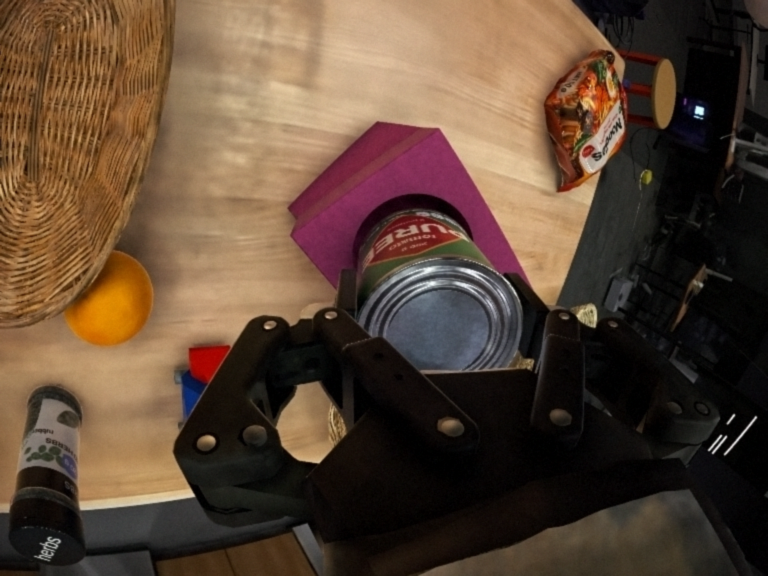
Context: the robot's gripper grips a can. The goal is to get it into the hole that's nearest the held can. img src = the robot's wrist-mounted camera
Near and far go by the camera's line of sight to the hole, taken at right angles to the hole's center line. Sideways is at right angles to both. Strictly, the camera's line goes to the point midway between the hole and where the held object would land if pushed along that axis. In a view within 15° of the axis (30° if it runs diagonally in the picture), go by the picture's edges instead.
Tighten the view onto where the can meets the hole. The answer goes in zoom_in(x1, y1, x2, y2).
zoom_in(320, 120, 560, 360)
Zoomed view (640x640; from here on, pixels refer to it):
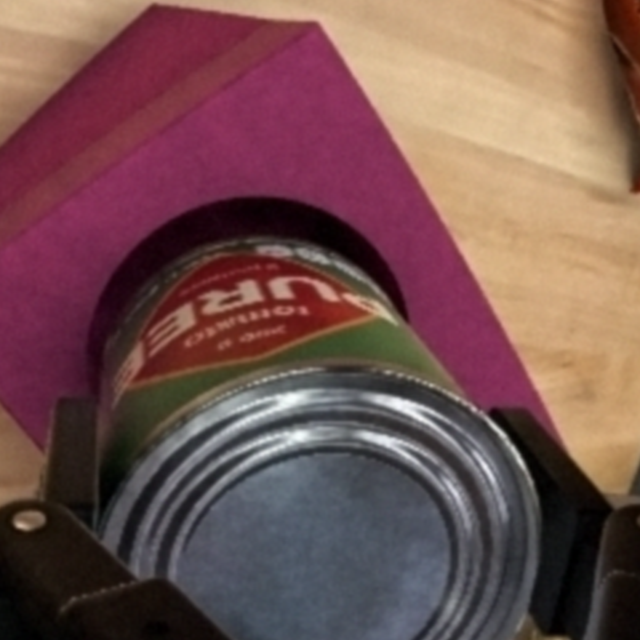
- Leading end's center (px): [257, 389]
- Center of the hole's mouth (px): [252, 360]
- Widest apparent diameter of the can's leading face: 315 px
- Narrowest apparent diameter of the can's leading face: 290 px
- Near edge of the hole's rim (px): [175, 217]
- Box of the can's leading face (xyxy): [98, 234, 410, 527]
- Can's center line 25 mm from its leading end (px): [274, 438]
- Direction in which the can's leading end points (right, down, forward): [-0.05, -0.42, 0.91]
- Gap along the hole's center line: 2.7 mm
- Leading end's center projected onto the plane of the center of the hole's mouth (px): [255, 384]

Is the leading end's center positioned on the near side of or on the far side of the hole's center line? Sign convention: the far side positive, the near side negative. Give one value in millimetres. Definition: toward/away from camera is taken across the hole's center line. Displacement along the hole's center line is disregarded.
5.2

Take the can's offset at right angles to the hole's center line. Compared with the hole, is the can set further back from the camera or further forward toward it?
Further back

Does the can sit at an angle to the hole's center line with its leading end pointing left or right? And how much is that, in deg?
3° right

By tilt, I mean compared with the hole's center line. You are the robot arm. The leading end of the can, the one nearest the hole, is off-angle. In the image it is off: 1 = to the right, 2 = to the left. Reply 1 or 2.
1
